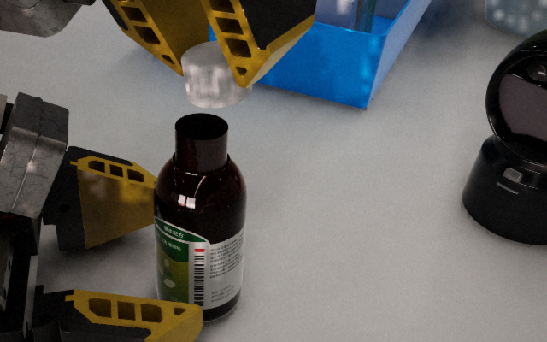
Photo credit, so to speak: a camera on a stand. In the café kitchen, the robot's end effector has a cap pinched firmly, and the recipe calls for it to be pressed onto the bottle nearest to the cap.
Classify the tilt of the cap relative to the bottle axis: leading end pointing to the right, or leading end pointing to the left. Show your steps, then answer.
Leading end at (220, 92)
20 mm back along its center line: (212, 52)
If it were straight, that would be at (221, 52)
The difference has a component of 8.4 px to the left
At about 2.27 px/mm, that's 8.4 / 2.27 = 3.7 mm
Its back end leans asin(3.7 / 20) = 11° that way, so its leading end points to the right
Answer: right
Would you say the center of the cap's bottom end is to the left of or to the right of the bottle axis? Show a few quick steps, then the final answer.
Leading end at (220, 92), bottle at (201, 126)
Gap along the axis ≈ 20.0 mm
Pushed straight on, it lands at (218, 130)
Its miss has a component of 17.2 px to the right
Scale that way ≈ 2.1 px/mm
Offset = 17.2 / 2.1 = 8.2 mm
Answer: right
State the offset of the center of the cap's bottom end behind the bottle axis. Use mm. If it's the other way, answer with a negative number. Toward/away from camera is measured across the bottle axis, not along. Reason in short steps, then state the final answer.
Leading end at (220, 92), bottle at (201, 126)
Gap along the axis ≈ 20.0 mm
Pushed straight on, it lands at (218, 130)
Its miss has a component of 3.2 px toward the viewer
Scale that way ≈ 1.07 px/mm
Offset = 3.2 / 1.07 = 3.0 mm
Answer: -3.0
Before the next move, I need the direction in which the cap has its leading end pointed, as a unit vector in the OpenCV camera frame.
[0.11, 0.82, 0.56]
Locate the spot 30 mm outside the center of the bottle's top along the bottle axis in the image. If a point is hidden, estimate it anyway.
(202, 69)
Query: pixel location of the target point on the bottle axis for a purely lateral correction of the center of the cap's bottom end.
(202, 88)
